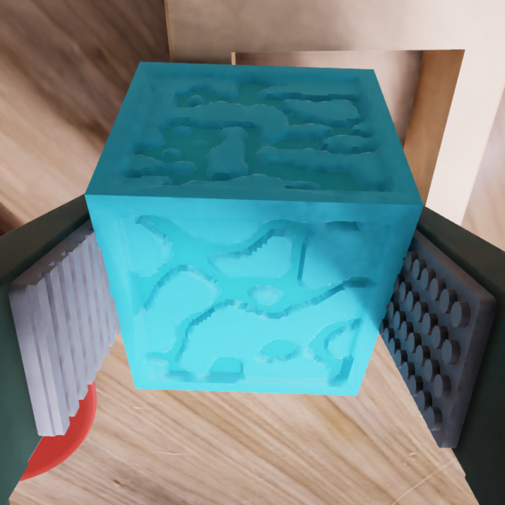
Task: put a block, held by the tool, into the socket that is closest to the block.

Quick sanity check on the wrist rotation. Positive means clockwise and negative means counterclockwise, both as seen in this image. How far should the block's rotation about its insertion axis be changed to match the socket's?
-2°
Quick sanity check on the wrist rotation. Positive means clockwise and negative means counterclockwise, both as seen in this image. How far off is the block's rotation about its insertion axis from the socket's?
2°
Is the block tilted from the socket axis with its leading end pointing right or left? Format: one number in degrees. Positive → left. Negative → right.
-2
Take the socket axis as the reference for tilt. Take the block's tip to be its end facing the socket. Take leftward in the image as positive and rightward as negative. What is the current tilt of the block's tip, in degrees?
-2°
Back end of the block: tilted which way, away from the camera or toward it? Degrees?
Away from the camera, 7°
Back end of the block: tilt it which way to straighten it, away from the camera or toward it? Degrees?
Toward the camera, 7°
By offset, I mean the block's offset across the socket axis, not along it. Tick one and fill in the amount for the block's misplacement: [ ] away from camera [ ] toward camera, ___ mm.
Toward camera, 5 mm
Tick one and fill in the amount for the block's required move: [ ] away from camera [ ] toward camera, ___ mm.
Away from camera, 5 mm
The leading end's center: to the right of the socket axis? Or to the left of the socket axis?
Left
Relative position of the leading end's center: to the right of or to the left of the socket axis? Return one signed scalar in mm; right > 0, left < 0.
-21
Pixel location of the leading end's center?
(252, 172)
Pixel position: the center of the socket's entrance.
(334, 165)
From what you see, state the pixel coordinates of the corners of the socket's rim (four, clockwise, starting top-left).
(231, 52), (465, 49), (413, 251), (236, 252)
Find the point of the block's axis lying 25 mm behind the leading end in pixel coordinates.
(251, 233)
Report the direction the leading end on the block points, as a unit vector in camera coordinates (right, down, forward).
[0.02, -0.76, 0.65]
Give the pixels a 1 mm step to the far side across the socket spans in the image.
3.7
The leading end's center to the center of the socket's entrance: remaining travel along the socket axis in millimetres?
6 mm
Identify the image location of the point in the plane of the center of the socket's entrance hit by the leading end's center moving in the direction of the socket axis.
(252, 163)
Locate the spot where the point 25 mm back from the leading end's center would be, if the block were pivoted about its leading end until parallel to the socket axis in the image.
(253, 220)
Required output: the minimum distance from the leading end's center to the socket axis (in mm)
22 mm
